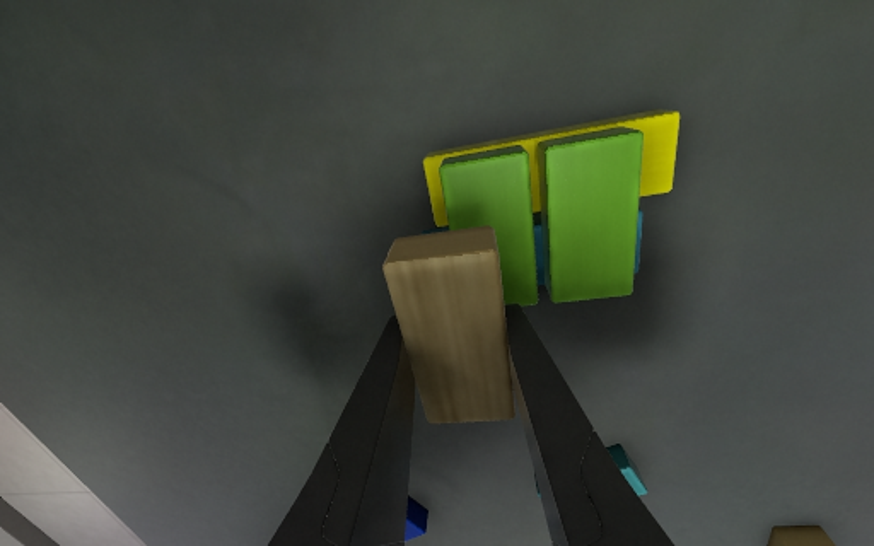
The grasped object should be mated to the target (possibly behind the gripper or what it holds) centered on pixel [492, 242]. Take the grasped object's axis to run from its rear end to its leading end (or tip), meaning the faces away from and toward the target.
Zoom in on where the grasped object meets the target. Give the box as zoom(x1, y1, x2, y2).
zoom(270, 110, 640, 480)
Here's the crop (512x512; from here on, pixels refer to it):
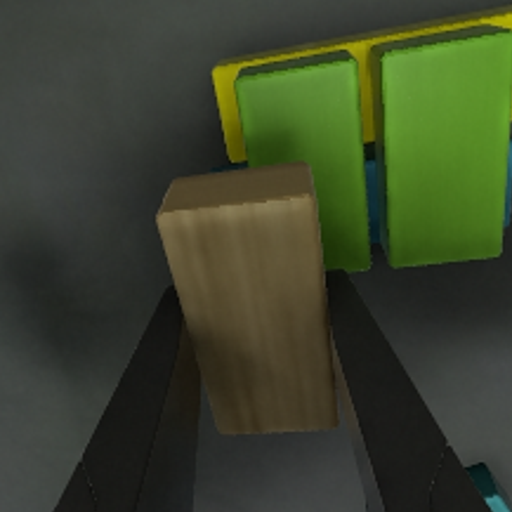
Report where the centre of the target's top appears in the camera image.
(308,183)
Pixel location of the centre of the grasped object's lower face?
(260,286)
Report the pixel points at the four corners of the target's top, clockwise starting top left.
(230,78), (359,55), (373,272), (268,283)
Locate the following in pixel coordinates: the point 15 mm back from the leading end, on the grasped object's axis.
(258,335)
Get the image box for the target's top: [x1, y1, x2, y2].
[230, 55, 373, 283]
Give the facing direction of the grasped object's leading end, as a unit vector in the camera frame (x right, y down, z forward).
[0.08, -0.50, 0.86]
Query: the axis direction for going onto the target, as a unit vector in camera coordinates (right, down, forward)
[0.09, -0.46, 0.88]
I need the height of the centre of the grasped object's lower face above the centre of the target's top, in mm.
25.1 mm
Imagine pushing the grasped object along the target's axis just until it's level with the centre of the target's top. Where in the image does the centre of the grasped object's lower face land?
(264,231)
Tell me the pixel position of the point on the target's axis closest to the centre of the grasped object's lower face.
(314,231)
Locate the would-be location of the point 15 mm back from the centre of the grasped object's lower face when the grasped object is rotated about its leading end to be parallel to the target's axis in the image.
(257,332)
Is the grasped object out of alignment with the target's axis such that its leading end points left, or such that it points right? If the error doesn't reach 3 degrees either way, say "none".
none
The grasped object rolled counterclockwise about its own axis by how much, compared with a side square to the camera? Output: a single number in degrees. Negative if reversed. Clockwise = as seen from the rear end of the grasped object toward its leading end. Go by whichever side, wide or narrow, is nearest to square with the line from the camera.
10
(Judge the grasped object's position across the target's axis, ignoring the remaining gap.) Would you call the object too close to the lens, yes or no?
No
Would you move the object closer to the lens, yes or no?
Yes
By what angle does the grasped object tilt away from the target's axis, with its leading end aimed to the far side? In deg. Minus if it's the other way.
-3
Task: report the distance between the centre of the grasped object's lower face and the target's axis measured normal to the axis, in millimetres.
17.3 mm
